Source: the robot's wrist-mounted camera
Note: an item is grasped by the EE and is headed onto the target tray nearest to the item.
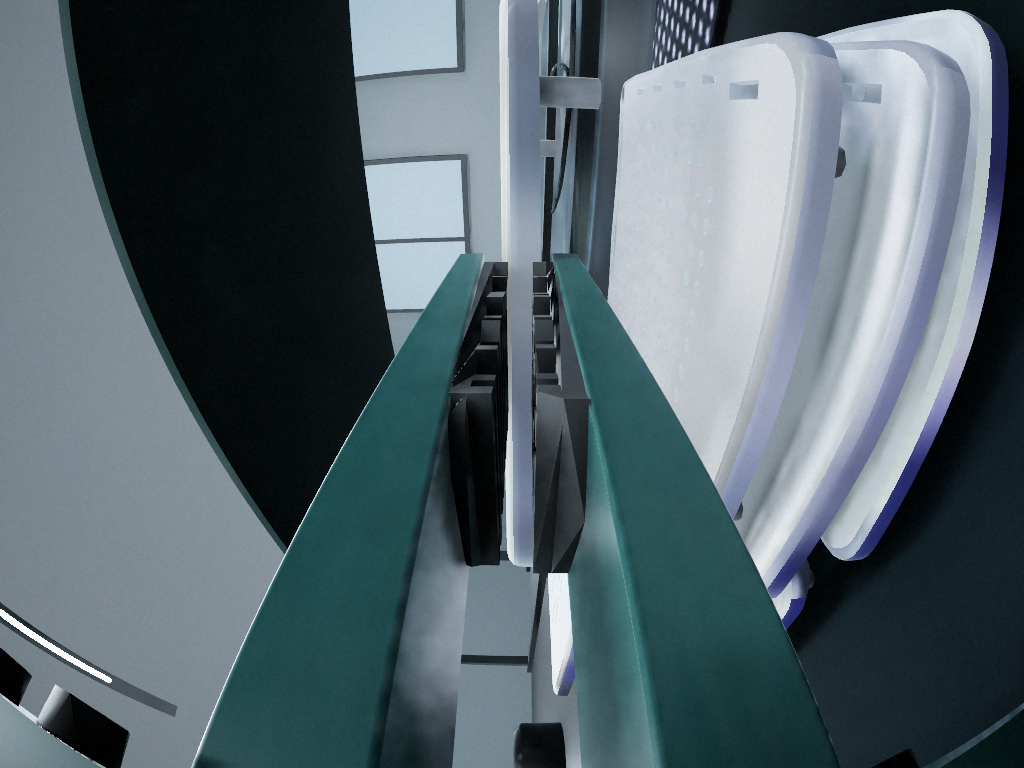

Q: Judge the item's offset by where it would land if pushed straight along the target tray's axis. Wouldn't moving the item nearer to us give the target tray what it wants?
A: Yes
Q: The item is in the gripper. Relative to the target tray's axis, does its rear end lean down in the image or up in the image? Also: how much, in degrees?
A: 1° down
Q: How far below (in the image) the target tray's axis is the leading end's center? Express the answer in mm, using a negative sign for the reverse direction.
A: -1
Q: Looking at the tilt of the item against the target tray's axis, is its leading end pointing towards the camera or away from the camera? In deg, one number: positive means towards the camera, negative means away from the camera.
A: -1
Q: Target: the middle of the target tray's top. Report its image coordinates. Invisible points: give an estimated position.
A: (652, 277)
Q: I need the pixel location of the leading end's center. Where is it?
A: (569, 271)
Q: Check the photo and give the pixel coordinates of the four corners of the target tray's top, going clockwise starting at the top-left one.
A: (619, 73), (815, 20), (665, 606), (599, 355)
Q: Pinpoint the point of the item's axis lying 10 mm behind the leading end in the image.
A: (534, 271)
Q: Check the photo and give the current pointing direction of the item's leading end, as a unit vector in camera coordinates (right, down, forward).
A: [1.00, -0.01, 0.00]
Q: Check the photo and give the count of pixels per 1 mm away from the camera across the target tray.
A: 1.1
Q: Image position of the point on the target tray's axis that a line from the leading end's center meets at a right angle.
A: (574, 274)
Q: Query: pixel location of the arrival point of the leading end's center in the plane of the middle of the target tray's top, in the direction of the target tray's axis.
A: (643, 273)
